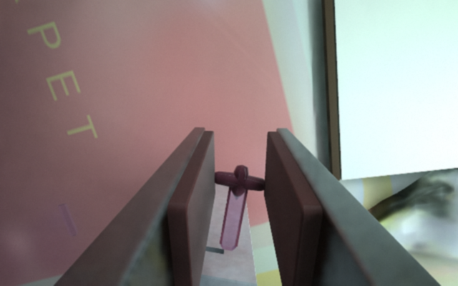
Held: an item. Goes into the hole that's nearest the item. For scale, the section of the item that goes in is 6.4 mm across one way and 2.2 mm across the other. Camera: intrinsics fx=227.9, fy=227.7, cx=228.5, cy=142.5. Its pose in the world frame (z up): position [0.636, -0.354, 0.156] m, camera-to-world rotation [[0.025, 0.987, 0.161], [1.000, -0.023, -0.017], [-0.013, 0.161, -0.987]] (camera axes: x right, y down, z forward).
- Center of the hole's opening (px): (214, 250)
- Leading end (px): (227, 248)
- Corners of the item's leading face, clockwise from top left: (220, 245), (235, 247), (235, 251), (219, 248)
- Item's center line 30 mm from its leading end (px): (241, 168)
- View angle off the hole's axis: 55 degrees
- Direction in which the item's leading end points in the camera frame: [-0.16, 0.97, 0.16]
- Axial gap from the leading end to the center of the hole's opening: 4 mm
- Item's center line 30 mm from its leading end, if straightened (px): (242, 168)
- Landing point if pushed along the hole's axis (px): (225, 259)
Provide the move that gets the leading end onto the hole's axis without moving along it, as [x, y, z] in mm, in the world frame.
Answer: [-0.8, -4.2, -4.3]
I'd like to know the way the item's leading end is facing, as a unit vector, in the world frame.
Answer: [0.98, -0.19, 0.00]
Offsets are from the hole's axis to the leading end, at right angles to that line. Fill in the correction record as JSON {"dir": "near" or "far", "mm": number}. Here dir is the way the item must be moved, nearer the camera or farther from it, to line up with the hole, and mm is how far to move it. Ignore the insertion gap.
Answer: {"dir": "far", "mm": 4}
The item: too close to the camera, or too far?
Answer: Too close
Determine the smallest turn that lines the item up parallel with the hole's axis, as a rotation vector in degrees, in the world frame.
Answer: [0, 0, -1]
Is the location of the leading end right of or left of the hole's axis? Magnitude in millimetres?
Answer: Right, 5 mm
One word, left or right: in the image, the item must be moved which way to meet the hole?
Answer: left
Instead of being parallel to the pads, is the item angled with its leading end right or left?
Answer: Left
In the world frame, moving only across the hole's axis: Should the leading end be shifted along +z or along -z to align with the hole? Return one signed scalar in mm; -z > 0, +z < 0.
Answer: +4
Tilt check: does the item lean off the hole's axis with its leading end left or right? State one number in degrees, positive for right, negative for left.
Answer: +1
